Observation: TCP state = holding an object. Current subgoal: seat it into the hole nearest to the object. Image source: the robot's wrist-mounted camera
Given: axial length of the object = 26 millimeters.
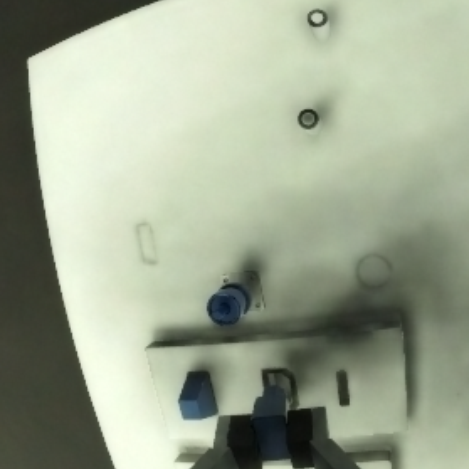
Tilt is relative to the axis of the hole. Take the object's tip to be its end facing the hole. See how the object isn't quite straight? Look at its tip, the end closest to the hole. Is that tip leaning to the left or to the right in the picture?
Left
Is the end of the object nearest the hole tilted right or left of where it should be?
left
